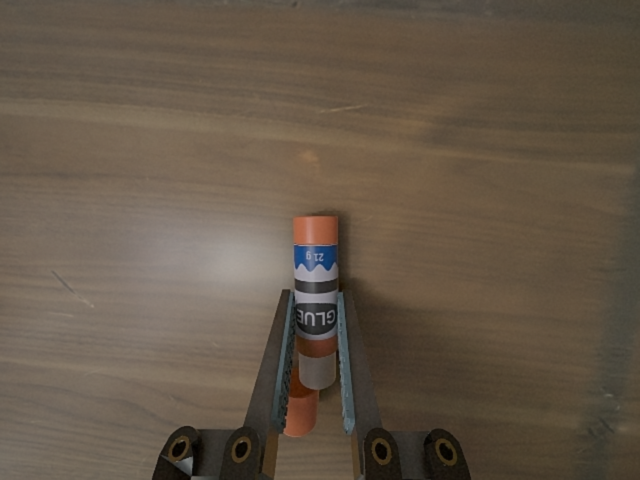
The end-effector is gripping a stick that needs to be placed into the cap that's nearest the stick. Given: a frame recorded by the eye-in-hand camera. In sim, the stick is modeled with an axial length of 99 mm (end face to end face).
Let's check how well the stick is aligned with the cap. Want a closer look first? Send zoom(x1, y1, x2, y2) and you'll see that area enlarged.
zoom(210, 240, 400, 430)
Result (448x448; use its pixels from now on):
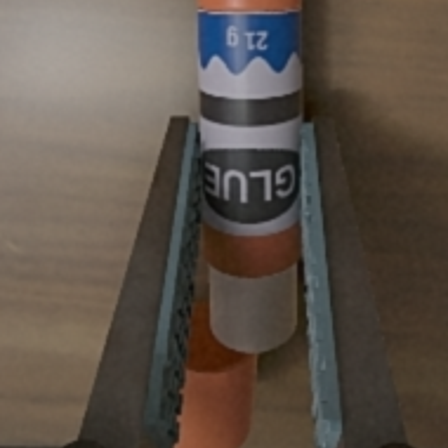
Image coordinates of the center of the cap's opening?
[210, 333]
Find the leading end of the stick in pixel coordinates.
[253, 319]
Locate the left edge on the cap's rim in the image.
[167, 330]
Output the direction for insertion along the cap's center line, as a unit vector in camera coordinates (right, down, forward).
[-0.07, 0.99, 0.07]
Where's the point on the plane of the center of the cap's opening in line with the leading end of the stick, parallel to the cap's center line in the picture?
[251, 340]
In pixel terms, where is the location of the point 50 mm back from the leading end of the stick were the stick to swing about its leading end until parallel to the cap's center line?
[267, 135]
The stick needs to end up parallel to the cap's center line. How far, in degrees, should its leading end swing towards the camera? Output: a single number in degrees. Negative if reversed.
0.6
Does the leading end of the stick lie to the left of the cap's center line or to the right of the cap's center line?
right
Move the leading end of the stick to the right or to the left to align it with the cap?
left
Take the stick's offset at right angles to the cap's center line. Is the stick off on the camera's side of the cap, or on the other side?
the camera's side
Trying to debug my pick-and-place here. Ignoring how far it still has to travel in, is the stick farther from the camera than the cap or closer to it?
Closer
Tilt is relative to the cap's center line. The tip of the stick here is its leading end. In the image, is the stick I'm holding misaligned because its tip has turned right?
Yes
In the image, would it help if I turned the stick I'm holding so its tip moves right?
No
